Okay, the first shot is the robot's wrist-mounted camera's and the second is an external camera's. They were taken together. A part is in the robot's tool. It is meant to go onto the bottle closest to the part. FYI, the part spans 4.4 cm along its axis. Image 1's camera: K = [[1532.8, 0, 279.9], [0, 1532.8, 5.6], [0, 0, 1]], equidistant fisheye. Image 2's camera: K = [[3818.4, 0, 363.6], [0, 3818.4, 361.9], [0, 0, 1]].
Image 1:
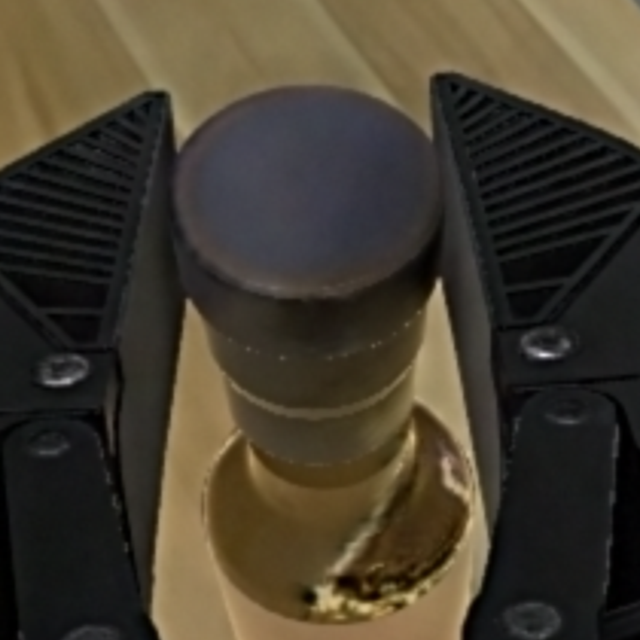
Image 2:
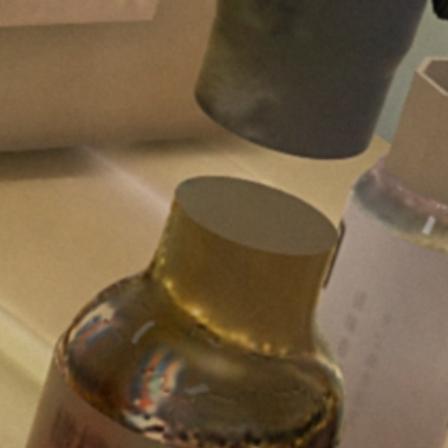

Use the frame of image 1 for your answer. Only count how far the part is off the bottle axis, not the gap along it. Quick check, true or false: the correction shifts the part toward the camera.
False
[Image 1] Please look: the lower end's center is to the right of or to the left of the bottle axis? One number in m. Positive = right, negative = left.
-0.0006
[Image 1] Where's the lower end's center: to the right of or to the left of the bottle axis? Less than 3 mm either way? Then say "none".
none
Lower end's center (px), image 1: (320, 384)
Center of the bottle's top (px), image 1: (327, 414)
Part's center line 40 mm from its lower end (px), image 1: (304, 208)
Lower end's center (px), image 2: (281, 117)
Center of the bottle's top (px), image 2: (257, 215)
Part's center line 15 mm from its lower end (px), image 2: (311, 24)
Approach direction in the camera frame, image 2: [-0.29, 0.87, 0.40]
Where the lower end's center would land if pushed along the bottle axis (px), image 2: (253, 206)
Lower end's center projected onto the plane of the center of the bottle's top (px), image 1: (326, 432)
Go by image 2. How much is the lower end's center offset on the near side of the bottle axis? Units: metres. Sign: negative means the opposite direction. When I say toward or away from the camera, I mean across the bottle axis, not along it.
-0.0029
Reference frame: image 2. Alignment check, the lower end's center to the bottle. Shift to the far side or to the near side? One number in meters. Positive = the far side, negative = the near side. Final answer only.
-0.0029
